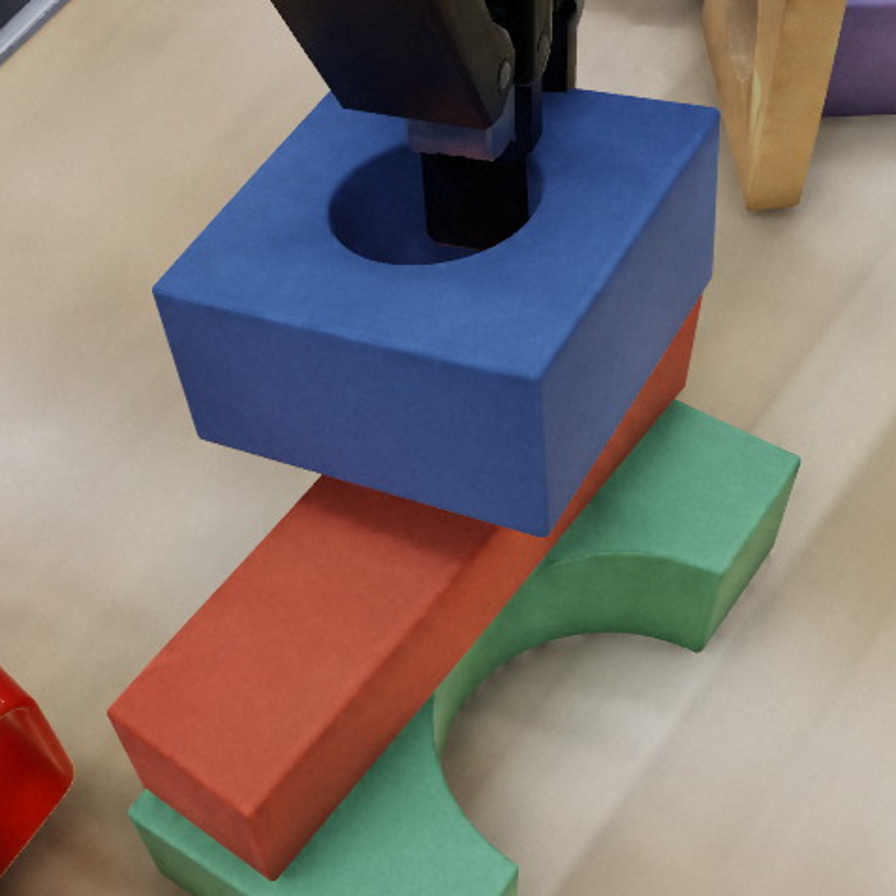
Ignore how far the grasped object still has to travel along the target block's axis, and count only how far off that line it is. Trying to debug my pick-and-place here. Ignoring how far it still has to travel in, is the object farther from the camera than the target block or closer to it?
Farther
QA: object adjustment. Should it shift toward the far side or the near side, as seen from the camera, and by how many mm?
Near side, 20.5 mm
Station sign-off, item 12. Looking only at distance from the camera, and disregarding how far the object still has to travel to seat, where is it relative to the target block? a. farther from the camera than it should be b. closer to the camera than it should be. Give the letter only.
a
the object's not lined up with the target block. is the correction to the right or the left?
to the left
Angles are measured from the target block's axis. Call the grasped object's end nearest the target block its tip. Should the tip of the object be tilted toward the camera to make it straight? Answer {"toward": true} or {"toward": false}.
{"toward": false}
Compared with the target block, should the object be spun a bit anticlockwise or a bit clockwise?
clockwise
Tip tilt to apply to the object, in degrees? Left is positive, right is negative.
+3.9°
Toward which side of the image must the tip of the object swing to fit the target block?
Left
